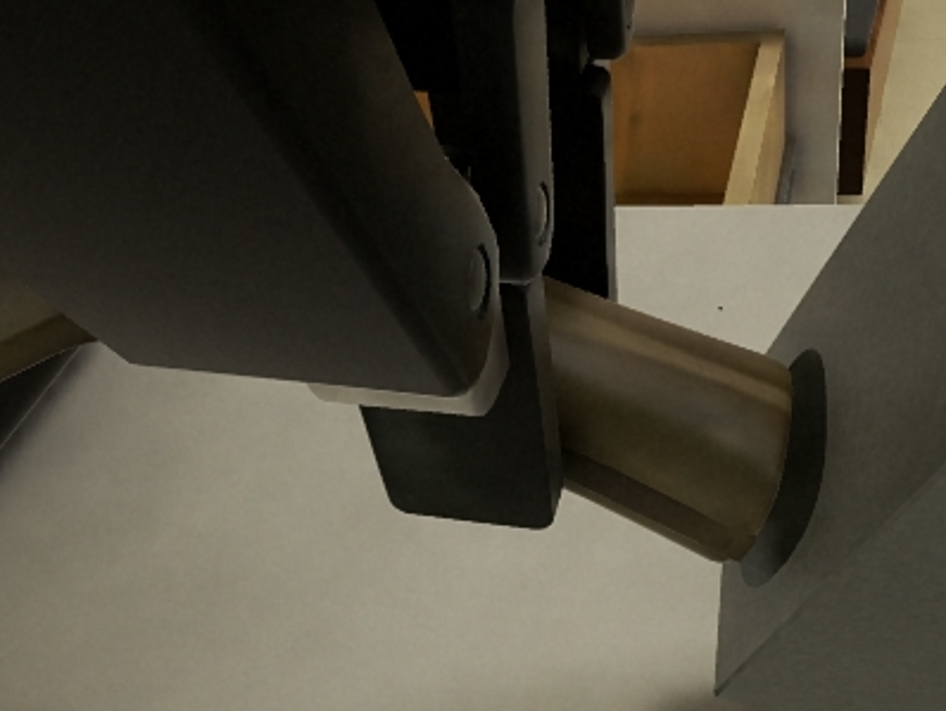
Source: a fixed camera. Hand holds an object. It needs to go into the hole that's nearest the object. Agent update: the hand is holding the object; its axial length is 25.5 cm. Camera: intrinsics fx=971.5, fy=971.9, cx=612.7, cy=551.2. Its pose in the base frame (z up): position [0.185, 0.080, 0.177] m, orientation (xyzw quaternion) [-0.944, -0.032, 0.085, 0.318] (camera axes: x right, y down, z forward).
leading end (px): (760, 465)
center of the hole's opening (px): (780, 466)
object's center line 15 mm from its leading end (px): (664, 425)
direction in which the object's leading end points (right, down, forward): [0.92, 0.35, 0.18]
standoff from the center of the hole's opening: 4 mm
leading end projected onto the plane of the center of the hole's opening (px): (787, 474)
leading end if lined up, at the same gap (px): (754, 457)

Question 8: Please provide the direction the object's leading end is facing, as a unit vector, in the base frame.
[0.87, -0.07, -0.48]

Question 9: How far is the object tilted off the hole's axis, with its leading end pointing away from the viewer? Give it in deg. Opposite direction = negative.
-2

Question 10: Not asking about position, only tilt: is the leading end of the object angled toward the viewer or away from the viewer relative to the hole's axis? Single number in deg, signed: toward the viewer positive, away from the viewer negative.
2

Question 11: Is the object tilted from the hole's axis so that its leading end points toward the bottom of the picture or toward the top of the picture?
down

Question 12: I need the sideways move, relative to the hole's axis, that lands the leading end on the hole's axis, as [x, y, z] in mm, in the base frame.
[-1.1, 3.4, -2.0]

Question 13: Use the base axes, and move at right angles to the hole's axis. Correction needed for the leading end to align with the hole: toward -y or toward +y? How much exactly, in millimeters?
+y, 3 mm

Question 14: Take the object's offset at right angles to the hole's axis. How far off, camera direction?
4 mm too close to the camera.

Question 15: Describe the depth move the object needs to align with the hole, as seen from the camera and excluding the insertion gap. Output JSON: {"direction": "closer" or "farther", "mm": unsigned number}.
{"direction": "farther", "mm": 4}

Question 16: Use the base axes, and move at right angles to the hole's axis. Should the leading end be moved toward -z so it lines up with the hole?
yes

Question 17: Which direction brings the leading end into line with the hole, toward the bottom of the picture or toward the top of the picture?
up

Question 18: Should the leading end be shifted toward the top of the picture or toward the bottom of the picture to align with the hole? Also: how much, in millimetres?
up, 1 mm
